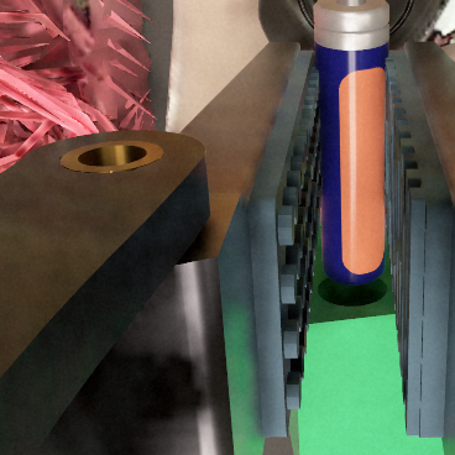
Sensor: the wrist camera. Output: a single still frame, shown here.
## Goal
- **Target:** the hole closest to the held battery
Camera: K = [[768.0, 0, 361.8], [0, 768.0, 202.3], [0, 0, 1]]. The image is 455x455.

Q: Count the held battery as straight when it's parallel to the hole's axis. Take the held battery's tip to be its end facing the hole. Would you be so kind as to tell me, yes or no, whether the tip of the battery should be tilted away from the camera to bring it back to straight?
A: No
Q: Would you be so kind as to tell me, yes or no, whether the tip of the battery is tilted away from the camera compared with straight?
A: Yes
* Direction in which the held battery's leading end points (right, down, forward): [0.00, 0.87, 0.50]
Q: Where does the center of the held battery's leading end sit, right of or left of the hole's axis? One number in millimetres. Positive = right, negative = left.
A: 0.3
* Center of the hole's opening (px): (352, 288)
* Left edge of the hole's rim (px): (317, 289)
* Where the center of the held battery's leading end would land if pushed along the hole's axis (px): (354, 282)
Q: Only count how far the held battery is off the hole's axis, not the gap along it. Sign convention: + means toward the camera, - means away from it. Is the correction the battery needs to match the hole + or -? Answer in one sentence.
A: The correction is +.
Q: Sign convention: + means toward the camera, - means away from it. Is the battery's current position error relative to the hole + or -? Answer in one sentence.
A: The error is -.
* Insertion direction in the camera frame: [0.01, 0.93, 0.37]
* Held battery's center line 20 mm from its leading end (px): (352, 158)
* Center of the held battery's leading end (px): (353, 268)
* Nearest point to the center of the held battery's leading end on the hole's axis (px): (352, 275)
